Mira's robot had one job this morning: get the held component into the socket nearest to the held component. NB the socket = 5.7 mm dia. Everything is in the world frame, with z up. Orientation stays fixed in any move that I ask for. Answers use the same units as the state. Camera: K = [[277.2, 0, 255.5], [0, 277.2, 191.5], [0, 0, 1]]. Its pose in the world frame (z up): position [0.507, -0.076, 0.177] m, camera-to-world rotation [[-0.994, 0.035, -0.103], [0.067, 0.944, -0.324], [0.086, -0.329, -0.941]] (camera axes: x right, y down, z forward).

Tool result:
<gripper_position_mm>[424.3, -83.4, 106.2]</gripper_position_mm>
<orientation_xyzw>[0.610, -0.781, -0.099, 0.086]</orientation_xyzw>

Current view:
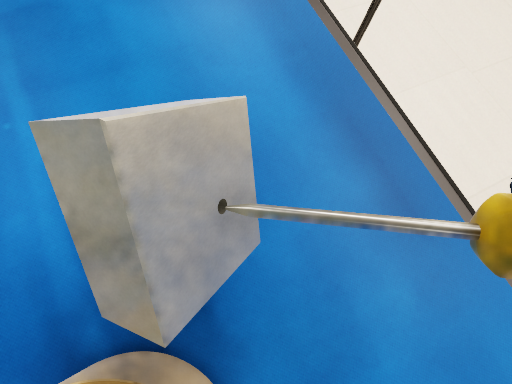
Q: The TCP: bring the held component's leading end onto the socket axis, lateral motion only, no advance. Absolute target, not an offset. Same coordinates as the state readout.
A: [424.1, -83.7, 106.1]
